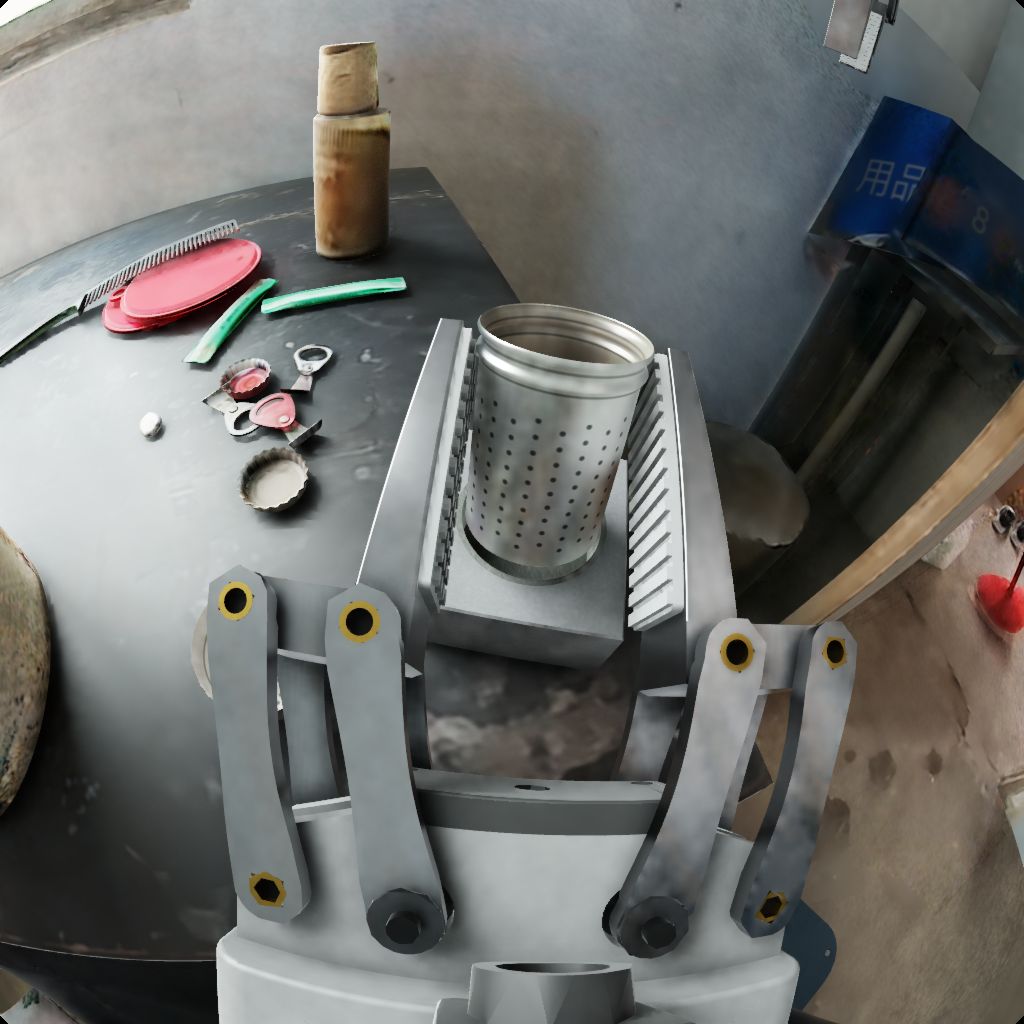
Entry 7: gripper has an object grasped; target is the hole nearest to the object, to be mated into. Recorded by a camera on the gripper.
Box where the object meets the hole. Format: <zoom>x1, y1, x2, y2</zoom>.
<zoom>300, 280, 730, 710</zoom>
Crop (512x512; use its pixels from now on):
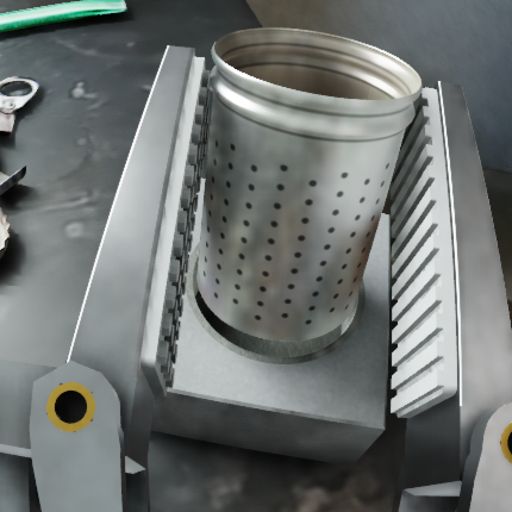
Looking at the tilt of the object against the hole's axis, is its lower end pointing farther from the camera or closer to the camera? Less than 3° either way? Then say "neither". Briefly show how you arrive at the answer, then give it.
If it were straight, the object would be seen about 35° from end-on
It's seen about 50° from end-on
Its back end leans 50 - 35 = 15° farther from the camera, so its lower end points closer to the camera
Final answer: closer
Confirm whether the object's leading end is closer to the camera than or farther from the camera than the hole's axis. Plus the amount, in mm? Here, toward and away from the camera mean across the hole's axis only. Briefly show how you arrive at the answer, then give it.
Lower end at [275, 288], hole at [277, 282]
Gap along the axis ≈ 8.3 mm
Pushed straight in, it lands at [270, 307]
Its miss has a component of 26.4 px closer to the camera
Scale that way ≈ 3.44 px/mm
Offset = 26.4 / 3.44 = 7.7 mm
Final answer: 7.7 mm closer
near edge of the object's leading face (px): [260, 342]
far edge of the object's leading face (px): [288, 244]
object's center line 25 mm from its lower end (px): [293, 194]
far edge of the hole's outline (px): [292, 221]
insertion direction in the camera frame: [-0.11, 0.57, 0.81]
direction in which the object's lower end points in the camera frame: [-0.12, 0.77, 0.63]
